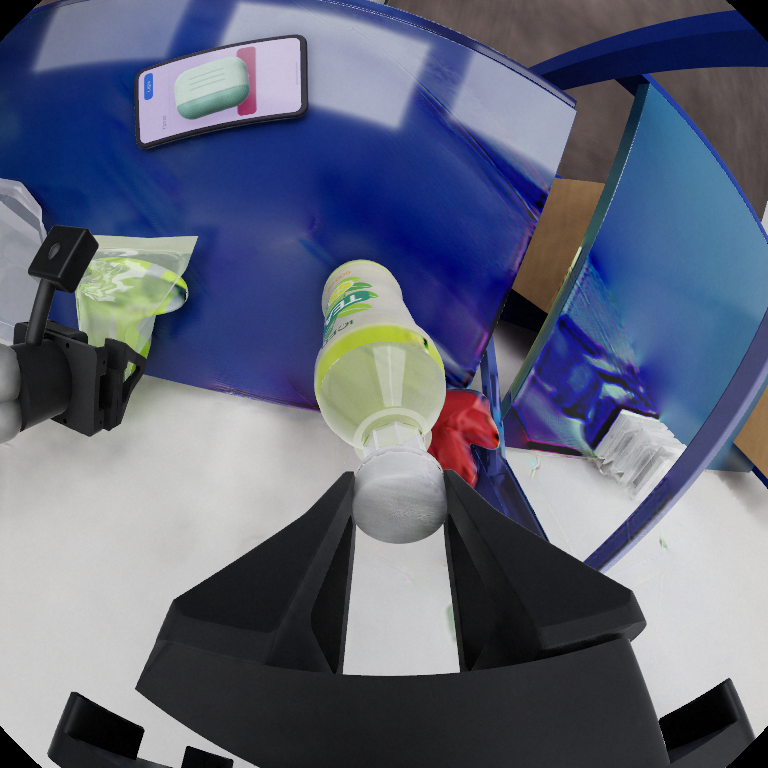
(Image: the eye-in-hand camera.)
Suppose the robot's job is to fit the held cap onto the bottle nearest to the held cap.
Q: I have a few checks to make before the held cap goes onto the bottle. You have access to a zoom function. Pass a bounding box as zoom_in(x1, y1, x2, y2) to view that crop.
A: zoom_in(330, 410, 470, 550)
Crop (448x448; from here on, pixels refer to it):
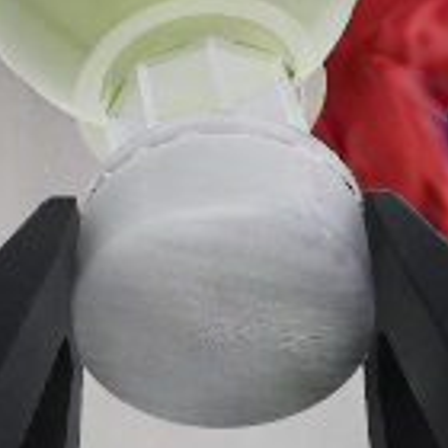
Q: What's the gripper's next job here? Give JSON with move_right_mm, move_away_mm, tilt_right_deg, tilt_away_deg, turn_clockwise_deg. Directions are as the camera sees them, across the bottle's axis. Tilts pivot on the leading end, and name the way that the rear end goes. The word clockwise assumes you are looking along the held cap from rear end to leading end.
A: {"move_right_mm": 1.2, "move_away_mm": 3.6, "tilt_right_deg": 8, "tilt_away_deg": 11, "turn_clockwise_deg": 0}
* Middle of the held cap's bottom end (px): [222, 231]
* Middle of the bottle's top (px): [221, 179]
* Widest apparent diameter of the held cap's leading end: 285 px
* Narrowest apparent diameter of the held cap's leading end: 221 px
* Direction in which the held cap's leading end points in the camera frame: [0.03, -0.38, 0.92]
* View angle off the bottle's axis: 47°
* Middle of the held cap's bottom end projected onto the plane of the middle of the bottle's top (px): [206, 161]
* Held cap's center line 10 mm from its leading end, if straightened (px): [239, 302]
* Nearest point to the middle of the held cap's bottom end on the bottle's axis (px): [238, 249]
